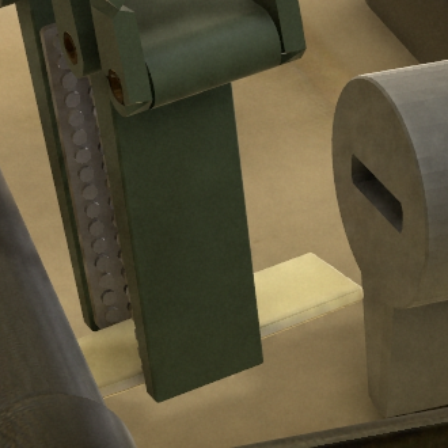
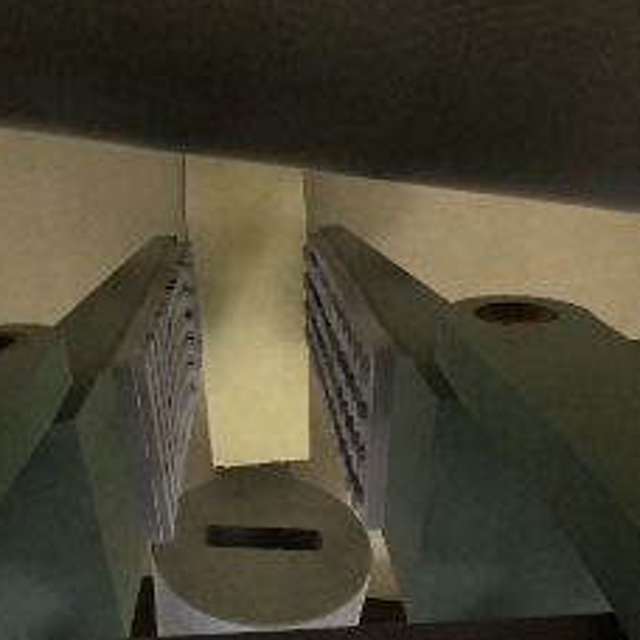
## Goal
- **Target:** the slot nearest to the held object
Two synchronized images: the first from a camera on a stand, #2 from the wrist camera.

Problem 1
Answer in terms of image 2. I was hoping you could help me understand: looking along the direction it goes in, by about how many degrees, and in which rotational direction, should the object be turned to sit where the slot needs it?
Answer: 7° clockwise

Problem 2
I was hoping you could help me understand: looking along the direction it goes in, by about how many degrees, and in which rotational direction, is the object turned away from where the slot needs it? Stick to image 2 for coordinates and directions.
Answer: 7° counterclockwise

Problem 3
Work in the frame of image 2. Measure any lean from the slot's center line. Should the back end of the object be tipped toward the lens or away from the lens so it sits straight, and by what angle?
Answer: Toward the lens, 6°

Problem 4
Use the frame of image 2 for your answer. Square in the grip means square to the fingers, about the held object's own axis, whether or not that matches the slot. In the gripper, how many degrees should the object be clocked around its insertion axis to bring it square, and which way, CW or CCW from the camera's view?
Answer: 5° CW

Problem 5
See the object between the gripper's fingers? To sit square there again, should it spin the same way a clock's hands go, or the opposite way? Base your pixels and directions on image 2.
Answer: It should spin the same way as a clock's hands, by 5°.

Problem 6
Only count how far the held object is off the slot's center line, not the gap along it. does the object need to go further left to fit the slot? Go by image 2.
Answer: no

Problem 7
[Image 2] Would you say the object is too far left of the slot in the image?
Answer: Yes

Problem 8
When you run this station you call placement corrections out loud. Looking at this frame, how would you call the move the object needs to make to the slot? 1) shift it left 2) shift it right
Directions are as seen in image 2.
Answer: 2

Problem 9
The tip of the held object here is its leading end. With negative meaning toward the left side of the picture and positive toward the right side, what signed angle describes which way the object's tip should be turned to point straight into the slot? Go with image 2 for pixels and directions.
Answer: -7°

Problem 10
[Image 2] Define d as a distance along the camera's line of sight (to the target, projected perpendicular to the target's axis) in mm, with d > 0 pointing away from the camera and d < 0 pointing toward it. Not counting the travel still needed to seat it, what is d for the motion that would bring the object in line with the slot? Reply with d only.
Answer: -17

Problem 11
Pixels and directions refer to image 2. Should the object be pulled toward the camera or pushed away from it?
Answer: pulled

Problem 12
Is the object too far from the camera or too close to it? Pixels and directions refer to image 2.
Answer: Too far from the camera, by 17 mm.
